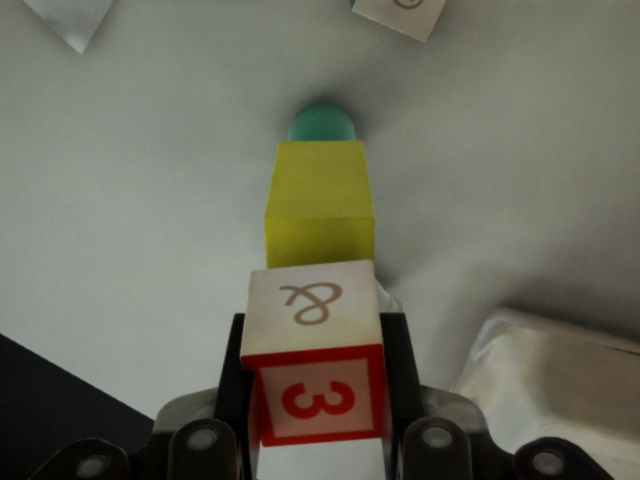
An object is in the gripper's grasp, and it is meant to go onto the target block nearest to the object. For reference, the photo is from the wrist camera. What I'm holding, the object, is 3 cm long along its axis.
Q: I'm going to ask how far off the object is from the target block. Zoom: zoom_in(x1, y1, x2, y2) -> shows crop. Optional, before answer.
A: zoom_in(130, 120, 470, 460)
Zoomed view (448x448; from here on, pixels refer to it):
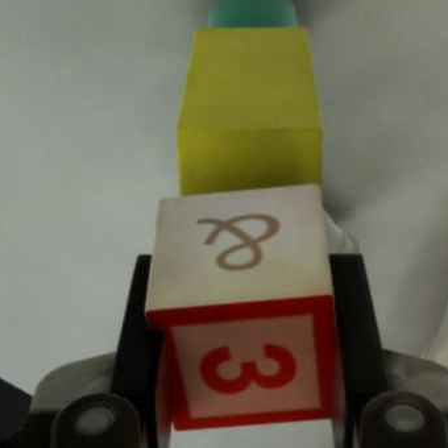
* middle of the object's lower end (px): (247, 250)
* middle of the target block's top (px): (250, 193)
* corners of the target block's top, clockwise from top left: (174, 128), (323, 127), (320, 252), (182, 253)
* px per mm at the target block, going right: 5.0
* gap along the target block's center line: 9 mm
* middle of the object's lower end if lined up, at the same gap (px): (249, 216)

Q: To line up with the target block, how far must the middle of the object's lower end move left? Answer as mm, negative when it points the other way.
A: 0

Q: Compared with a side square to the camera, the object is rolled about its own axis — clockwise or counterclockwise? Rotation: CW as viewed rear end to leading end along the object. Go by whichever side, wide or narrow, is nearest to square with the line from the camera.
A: counterclockwise

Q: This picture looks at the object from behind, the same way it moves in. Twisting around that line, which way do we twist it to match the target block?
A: Clockwise.

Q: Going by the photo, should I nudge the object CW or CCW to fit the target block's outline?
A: Nudge it 5° CW.

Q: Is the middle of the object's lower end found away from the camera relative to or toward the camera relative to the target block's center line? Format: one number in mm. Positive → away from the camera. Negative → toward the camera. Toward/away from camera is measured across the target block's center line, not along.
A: 8

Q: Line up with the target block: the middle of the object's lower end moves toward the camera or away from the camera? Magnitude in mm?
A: toward, 8 mm

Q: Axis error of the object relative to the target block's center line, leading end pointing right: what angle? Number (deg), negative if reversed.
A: -1

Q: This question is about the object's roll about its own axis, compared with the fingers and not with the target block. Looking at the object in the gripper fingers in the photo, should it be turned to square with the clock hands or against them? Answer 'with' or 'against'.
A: with

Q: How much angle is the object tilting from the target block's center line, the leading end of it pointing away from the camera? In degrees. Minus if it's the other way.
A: -7

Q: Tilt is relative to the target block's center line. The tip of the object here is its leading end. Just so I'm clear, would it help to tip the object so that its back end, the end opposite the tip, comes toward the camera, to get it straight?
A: Yes
